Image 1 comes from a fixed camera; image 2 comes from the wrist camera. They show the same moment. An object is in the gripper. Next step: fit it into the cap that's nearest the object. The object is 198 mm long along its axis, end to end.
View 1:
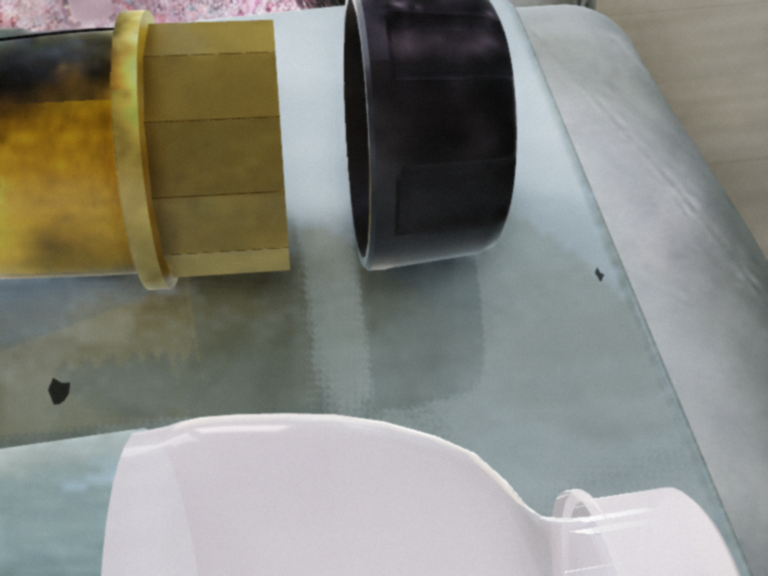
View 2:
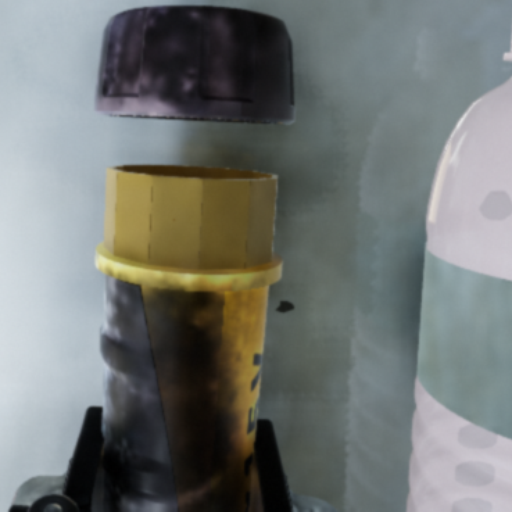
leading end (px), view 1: (281, 147)
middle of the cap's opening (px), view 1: (355, 132)
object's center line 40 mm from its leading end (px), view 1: (60, 158)
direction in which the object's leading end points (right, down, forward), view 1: [0.99, -0.07, 0.11]
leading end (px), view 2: (192, 171)
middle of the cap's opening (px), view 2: (193, 119)
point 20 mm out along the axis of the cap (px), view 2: (188, 194)
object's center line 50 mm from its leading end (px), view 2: (182, 351)
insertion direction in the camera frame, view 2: [0.05, -0.99, -0.09]
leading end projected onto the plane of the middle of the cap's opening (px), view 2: (195, 119)
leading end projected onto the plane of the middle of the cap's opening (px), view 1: (355, 143)
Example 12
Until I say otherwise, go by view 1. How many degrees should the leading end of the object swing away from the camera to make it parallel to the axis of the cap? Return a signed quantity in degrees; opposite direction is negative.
0
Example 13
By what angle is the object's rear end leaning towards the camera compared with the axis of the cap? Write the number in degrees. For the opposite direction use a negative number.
0
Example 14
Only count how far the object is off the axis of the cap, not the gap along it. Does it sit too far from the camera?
Yes.
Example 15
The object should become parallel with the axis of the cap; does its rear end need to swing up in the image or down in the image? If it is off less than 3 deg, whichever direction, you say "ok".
ok
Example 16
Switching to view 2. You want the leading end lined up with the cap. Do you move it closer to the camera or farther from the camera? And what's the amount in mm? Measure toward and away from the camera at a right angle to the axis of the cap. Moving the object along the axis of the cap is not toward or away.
closer, 2.2 mm
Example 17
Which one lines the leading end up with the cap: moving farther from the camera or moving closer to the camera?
closer
